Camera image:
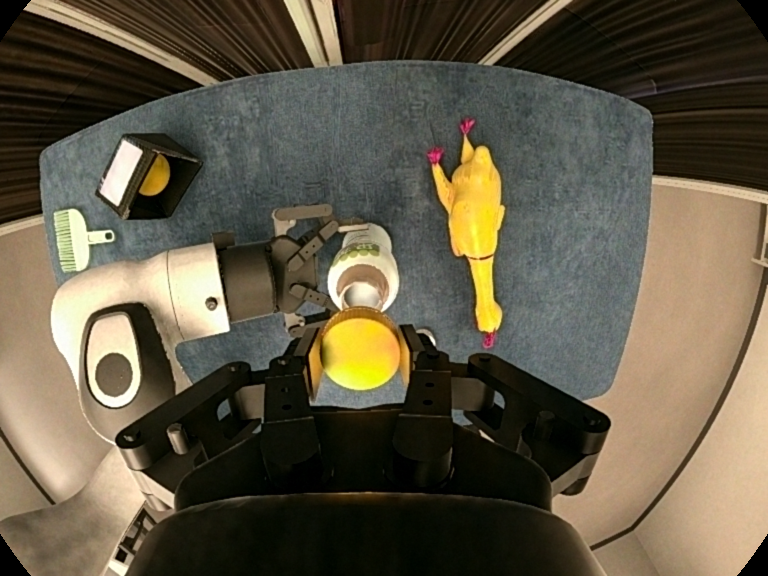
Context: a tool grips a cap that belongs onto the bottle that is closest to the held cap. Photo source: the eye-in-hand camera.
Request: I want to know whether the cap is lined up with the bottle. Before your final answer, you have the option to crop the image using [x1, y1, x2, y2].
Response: [280, 210, 460, 390]
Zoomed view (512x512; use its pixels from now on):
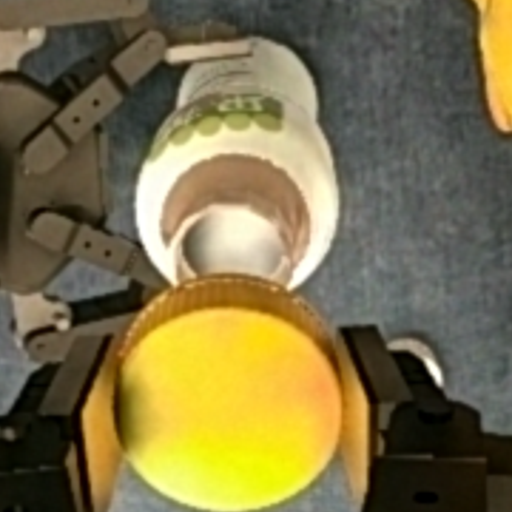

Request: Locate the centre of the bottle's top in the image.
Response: (231, 263)

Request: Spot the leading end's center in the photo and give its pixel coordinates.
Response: (228, 373)

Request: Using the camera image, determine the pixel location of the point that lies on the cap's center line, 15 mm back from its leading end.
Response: (228, 412)

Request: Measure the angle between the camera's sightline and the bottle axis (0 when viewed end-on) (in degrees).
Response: 22°

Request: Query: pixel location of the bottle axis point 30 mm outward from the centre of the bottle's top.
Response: (229, 311)

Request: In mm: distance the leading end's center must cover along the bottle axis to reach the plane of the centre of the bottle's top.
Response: 75.8 mm

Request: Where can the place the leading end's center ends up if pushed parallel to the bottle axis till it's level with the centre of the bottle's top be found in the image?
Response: (234, 232)

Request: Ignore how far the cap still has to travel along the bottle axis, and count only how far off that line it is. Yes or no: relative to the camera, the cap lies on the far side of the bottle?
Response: No

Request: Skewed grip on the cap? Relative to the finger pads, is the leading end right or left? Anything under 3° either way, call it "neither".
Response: neither

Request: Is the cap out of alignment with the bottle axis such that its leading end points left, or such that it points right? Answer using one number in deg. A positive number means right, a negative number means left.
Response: 0

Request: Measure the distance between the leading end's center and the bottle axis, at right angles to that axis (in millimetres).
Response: 8.7 mm
